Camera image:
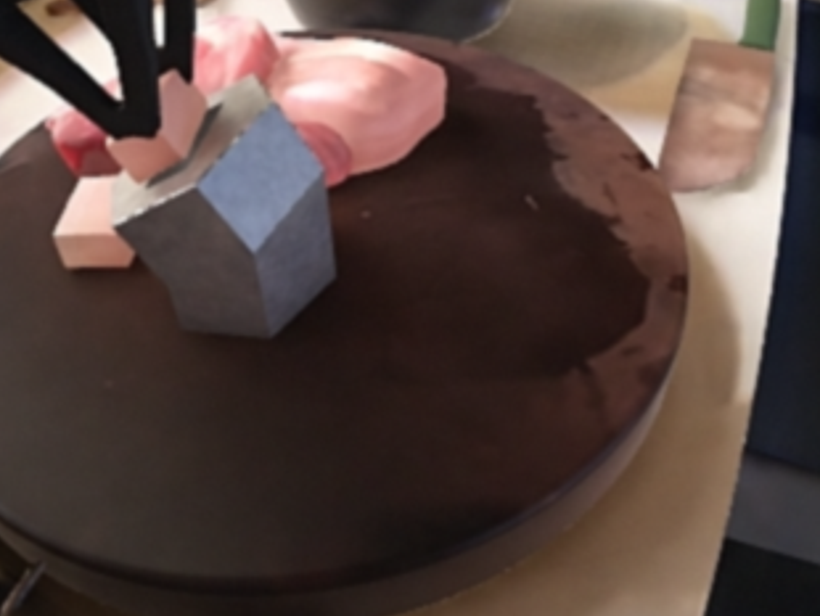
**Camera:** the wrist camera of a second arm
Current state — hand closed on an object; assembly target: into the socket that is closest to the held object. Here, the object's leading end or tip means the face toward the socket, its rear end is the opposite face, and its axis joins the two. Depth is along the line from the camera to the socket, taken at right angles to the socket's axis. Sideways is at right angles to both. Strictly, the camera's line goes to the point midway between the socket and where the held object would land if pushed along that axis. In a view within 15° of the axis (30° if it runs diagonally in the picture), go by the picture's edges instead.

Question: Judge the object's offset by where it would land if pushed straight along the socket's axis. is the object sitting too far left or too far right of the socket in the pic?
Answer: too far left
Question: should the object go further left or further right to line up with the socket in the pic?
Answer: further right
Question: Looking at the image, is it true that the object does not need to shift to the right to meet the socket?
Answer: No
